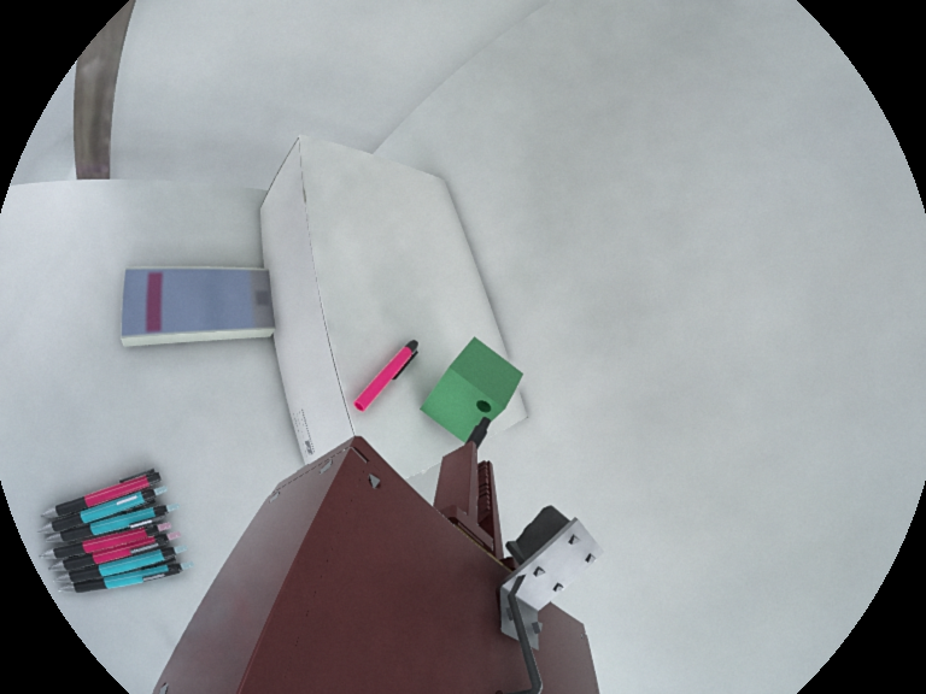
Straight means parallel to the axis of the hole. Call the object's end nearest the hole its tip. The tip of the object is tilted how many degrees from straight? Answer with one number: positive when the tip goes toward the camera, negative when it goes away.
+8°
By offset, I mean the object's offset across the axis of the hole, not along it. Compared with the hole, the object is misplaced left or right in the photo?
Right
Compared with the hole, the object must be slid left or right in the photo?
Left
